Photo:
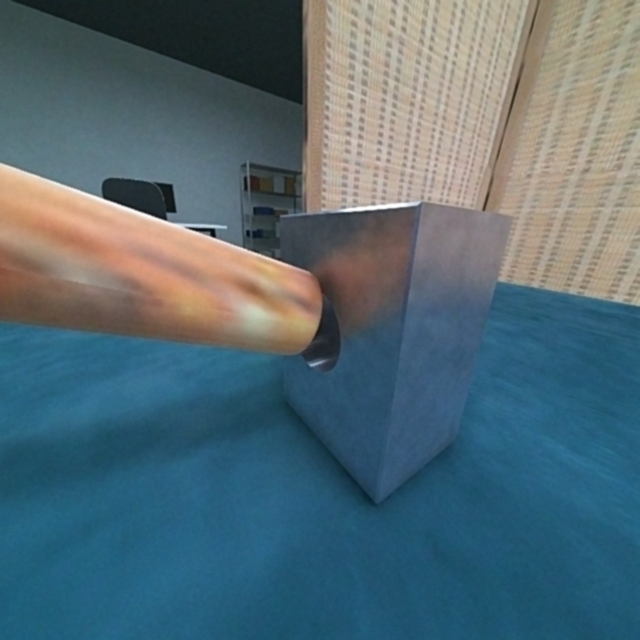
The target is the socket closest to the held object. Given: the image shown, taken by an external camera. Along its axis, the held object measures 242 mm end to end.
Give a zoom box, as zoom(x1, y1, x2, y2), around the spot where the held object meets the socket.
zoom(50, 170, 440, 560)
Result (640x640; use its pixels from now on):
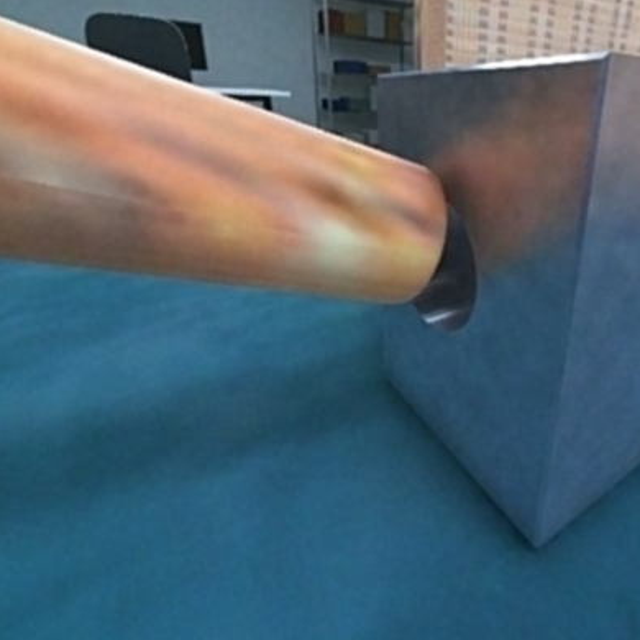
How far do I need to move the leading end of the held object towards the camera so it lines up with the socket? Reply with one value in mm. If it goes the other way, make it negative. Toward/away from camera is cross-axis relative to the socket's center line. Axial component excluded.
-1
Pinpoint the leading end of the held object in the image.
[407, 236]
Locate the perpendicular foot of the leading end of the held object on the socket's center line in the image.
[412, 267]
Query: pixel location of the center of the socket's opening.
[431, 263]
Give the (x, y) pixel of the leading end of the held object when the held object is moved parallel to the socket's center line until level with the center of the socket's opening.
[426, 232]
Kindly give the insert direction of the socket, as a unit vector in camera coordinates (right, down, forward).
[0.82, -0.17, 0.55]
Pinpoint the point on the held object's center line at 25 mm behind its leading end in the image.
[268, 204]
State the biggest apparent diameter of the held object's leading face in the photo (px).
138
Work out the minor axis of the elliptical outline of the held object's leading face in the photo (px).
72
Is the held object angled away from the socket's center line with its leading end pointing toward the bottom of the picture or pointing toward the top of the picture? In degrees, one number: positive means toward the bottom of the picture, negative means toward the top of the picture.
19.6
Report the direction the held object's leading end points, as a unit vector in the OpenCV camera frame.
[0.79, 0.18, 0.58]
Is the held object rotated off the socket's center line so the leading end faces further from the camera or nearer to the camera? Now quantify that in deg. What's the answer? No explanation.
5.1 degrees further
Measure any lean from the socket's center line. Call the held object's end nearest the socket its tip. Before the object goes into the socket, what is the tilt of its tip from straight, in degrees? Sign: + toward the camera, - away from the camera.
-5.1°
